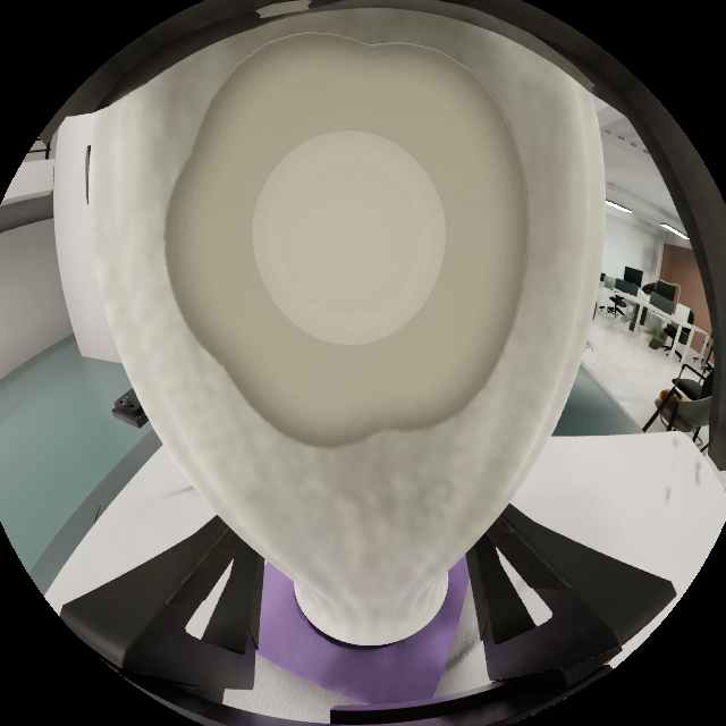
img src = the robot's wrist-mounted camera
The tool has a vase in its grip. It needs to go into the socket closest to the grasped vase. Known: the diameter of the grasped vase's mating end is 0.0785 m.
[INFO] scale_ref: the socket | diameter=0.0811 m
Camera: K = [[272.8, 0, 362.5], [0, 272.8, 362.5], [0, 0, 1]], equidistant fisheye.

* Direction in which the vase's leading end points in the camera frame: [0.05, 0.92, 0.39]
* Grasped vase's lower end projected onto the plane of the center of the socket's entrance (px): (371, 585)
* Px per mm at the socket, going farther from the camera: 1.5
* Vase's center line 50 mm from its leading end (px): (367, 528)
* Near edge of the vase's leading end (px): (377, 645)
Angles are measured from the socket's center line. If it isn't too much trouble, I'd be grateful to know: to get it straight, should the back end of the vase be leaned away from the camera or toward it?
Toward
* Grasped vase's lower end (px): (370, 576)
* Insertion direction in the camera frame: [0.03, 0.88, 0.47]
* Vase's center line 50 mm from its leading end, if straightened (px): (369, 538)
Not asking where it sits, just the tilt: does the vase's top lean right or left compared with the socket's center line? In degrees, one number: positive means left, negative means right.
0.5
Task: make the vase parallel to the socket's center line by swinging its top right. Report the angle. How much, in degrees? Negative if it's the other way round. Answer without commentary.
0.5
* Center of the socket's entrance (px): (363, 585)
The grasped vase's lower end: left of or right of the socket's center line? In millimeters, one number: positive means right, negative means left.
4.3
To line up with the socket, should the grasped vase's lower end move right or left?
Left
